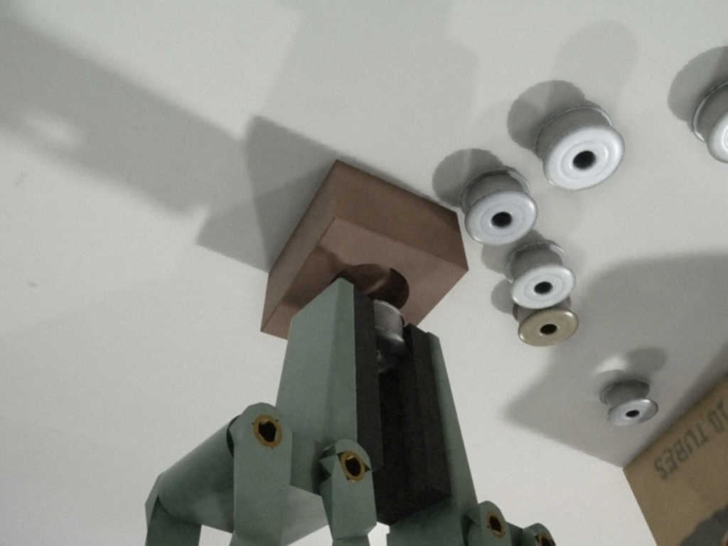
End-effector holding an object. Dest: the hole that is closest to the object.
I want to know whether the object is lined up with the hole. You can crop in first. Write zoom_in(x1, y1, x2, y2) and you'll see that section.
zoom_in(290, 220, 450, 380)
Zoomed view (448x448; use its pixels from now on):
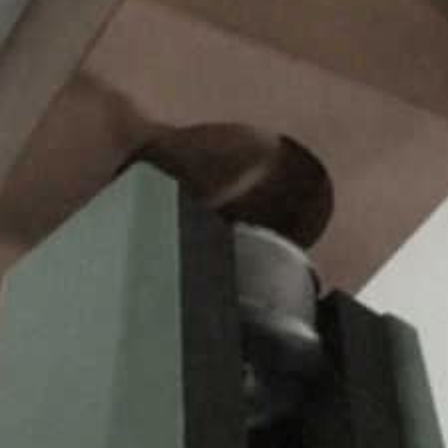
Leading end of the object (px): [215, 286]
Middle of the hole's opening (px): [220, 205]
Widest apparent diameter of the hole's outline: 229 px
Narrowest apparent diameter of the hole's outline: 156 px
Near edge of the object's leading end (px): [213, 215]
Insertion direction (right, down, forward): [-0.02, -0.70, 0.71]
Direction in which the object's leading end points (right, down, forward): [-0.02, -0.70, 0.71]
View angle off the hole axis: 47 deg
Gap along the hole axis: 8 mm
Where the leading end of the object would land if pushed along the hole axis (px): [213, 227]
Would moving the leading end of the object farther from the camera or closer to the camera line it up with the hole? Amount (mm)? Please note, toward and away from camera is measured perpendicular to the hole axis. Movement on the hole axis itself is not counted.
Closer, 4 mm
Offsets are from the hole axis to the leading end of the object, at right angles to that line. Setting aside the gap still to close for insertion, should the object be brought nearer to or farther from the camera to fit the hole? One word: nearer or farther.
nearer
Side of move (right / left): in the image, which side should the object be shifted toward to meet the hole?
Right
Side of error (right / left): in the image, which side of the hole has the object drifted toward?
Left
